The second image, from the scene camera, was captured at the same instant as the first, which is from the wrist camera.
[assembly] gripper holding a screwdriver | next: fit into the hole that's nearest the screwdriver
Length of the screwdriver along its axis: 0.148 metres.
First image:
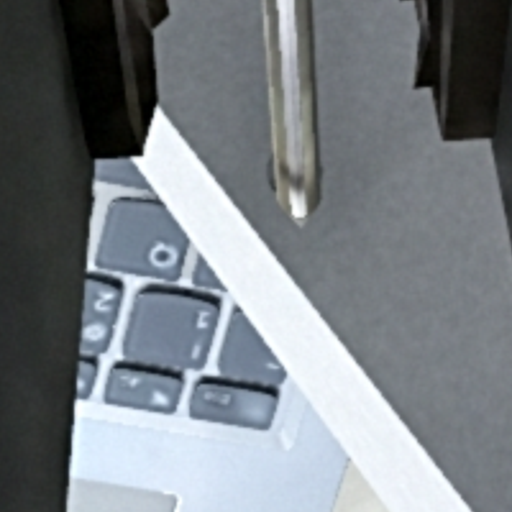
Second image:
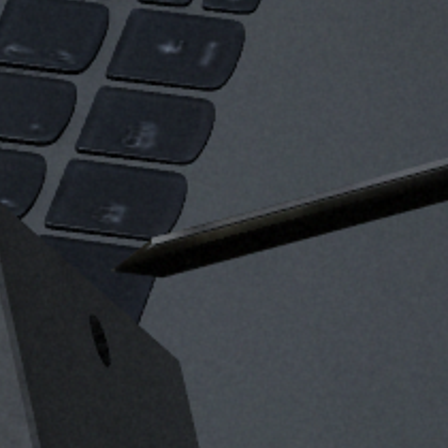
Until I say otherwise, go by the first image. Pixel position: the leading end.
x=301, y=228
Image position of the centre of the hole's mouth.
x=294, y=174
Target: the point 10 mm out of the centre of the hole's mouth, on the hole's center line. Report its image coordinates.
x=299, y=116
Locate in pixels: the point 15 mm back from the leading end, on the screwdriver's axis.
x=295, y=123
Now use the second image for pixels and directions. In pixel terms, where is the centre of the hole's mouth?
x=99, y=339
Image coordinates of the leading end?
x=110, y=271
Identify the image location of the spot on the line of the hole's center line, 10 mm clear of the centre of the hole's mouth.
x=190, y=311
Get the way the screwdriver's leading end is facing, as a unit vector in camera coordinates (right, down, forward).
[-0.96, 0.26, 0.13]
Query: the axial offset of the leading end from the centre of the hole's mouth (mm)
4.1
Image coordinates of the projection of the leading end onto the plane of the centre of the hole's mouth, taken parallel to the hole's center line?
x=72, y=282
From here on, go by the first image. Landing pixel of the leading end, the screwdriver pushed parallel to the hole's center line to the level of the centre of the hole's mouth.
x=299, y=251
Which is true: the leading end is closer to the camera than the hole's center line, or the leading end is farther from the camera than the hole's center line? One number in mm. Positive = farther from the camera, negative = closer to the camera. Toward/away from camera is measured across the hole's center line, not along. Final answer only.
-7.8
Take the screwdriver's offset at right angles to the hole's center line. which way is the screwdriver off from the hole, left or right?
right
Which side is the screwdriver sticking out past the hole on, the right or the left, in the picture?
right
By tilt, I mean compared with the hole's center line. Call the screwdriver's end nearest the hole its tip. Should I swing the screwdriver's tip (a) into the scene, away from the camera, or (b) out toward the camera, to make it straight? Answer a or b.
a
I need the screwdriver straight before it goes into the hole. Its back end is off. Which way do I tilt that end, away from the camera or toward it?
Toward the camera.
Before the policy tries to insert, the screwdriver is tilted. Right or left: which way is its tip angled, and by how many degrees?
Right, 5 degrees
